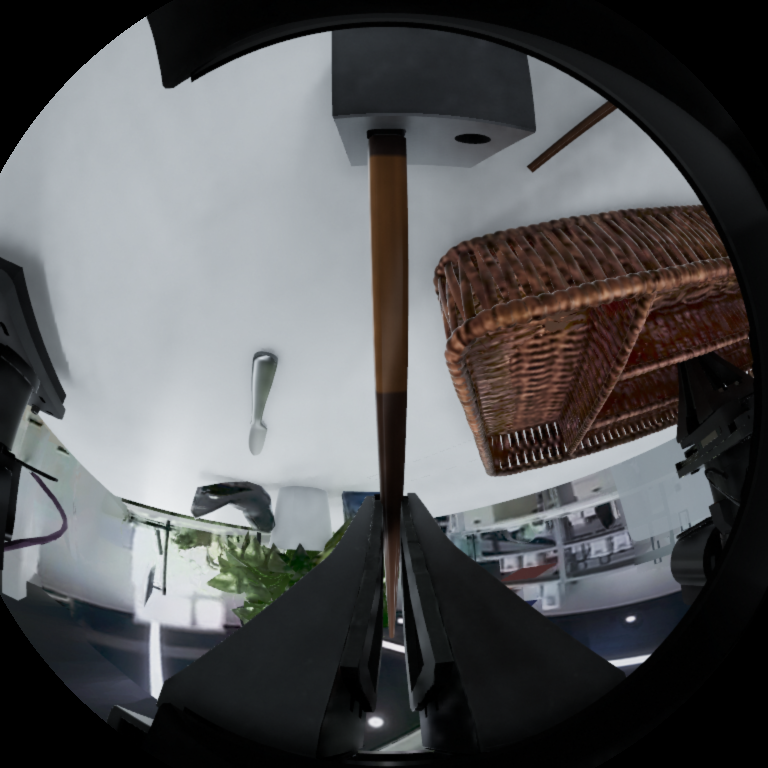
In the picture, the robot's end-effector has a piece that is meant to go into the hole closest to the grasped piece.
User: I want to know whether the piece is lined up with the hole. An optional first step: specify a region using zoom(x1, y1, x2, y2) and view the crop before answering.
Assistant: zoom(300, 80, 480, 260)
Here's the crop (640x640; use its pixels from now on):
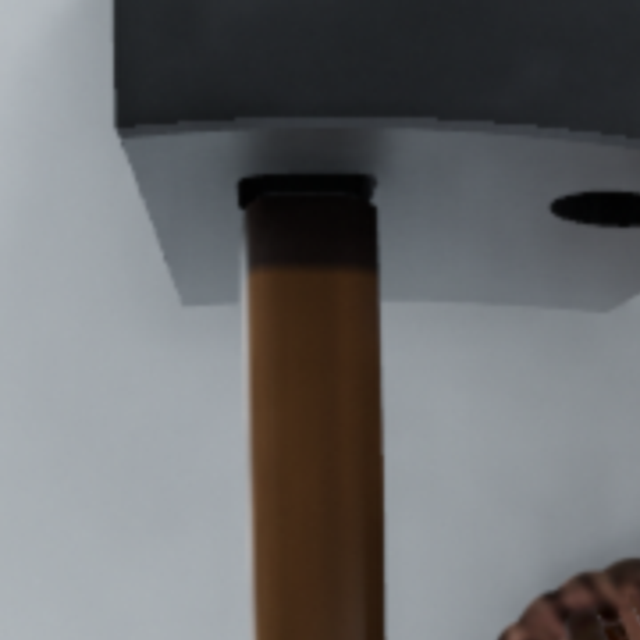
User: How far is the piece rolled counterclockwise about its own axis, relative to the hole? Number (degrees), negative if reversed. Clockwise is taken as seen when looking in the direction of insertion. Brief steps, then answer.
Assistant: Across its leading end, its midline runs from [241, 208] to [370, 211]
Matched to the hole, that would run from [241, 210] to [371, 209]
So it's rolled about 5° clockwise
Final answer: -5
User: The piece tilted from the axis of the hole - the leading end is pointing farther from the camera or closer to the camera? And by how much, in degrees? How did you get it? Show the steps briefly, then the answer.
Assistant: Leading end at [306, 209]
10 mm back along its center line: [310, 358]
If it were straight, that would be at [312, 361]
The difference has a component of 2.0 px closer to the camera
At about 2.72 px/mm, that's 2.0 / 2.72 = 0.7 mm
Its rear end leans asin(0.7 / 10) = 4° that way, so its leading end points farther from the camera
Final answer: 4° farther
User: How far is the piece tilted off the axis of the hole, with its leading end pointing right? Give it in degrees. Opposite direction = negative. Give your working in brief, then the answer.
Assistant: Leading end at [306, 209]
10 mm back along its center line: [310, 358]
If it were straight, that would be at [312, 361]
The difference has a component of 2.3 px left
At about 17.27 px/mm, that's 2.3 / 17.27 = 0.1 mm
Its rear end leans asin(0.1 / 10) = 1° that way, so its leading end points right
Final answer: 1
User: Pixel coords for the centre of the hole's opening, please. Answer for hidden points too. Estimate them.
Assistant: [305, 193]
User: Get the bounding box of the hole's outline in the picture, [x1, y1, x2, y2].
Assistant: [236, 173, 380, 214]
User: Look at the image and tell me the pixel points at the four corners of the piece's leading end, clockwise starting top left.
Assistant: [246, 185], [382, 189], [360, 231], [238, 229]
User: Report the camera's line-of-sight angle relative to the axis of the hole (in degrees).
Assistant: 71
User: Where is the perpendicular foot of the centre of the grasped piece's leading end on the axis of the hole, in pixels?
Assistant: [306, 219]
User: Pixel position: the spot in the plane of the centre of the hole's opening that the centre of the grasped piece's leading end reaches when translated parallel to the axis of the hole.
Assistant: [305, 182]
